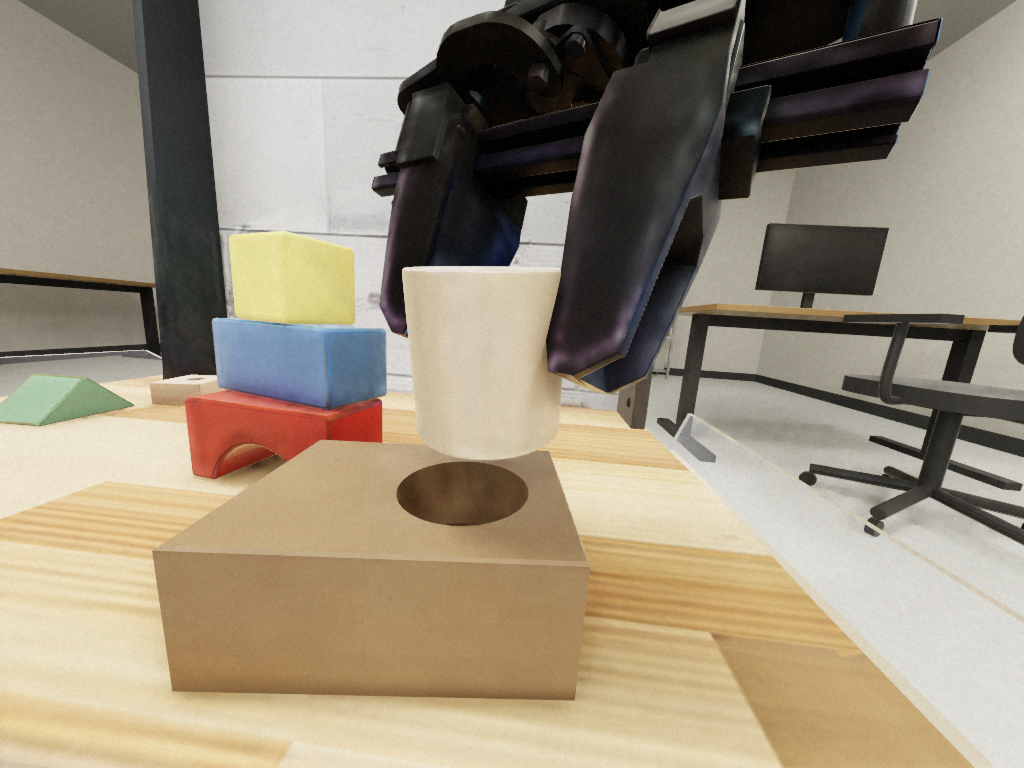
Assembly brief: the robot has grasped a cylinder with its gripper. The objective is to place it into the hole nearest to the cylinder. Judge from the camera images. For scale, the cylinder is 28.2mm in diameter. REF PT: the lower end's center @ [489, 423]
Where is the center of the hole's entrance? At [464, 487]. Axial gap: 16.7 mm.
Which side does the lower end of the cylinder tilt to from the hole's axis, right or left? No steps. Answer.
right
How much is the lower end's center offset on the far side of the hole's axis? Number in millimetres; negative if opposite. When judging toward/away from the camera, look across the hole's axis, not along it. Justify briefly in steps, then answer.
Lower end at [489, 423], hole at [464, 487]
Gap along the axis ≈ 16.7 mm
Pushed straight in, it lands at [485, 499]
Its miss has a component of 11.1 px towards the camera
Scale that way ≈ 2.29 px/mm
Offset = 11.1 / 2.29 = 4.8 mm
Final answer: -4.8
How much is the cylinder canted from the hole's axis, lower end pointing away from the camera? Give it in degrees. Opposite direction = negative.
9
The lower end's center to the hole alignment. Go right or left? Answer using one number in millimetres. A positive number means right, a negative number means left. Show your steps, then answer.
Lower end at [489, 423], hole at [464, 487]
Gap along the axis ≈ 16.7 mm
Pushed straight in, it lands at [485, 499]
Its miss has a component of 21.4 px right
Scale that way ≈ 4.61 px/mm
Offset = 21.4 / 4.61 = 4.6 mm
Final answer: -4.6
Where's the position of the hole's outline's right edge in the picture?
[528, 488]
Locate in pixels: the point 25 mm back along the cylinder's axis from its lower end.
[487, 296]
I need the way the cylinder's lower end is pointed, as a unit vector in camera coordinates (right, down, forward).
[-0.01, 0.94, 0.34]
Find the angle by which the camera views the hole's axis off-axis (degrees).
62°
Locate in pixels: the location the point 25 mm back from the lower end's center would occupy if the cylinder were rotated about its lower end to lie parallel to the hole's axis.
[495, 296]
